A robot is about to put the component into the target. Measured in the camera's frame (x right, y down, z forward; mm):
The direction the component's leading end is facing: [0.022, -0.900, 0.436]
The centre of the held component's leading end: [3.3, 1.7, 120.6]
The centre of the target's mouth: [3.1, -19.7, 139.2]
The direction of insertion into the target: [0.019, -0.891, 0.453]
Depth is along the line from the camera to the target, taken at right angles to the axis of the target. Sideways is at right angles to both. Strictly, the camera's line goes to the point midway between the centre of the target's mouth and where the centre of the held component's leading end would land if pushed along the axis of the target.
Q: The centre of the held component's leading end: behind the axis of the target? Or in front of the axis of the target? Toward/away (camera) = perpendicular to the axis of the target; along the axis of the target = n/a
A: in front

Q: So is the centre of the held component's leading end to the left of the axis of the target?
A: no

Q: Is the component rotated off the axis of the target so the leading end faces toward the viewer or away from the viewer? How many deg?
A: toward, 1.1°
